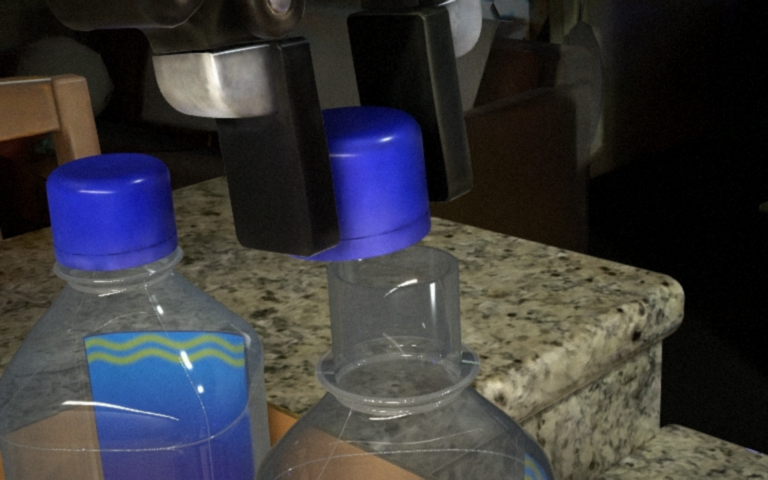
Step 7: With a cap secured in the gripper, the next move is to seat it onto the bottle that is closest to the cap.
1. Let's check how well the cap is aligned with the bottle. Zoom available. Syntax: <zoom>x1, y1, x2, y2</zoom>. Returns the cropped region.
<zoom>250, 80, 570, 400</zoom>
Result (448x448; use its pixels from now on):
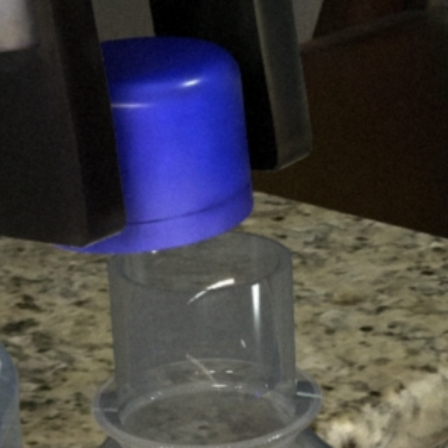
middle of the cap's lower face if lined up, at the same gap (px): (198, 221)
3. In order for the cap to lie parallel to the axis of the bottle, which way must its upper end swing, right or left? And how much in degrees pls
2.6° right
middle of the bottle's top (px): (199, 260)
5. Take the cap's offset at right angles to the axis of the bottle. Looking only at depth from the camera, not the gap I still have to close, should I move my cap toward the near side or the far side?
Toward the near side.
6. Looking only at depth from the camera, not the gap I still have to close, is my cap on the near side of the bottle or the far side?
It's on the far side.
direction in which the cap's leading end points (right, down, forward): [0.09, 0.94, 0.33]
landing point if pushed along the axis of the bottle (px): (145, 253)
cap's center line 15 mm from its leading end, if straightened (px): (136, 109)
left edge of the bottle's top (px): (106, 265)
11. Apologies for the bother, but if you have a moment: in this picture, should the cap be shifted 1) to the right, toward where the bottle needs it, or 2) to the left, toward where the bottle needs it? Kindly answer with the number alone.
1
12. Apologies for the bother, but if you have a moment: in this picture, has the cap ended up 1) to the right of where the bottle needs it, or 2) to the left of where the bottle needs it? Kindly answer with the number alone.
2
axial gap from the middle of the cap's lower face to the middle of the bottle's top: 5.6 mm
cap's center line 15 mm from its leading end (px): (131, 110)
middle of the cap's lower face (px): (143, 215)
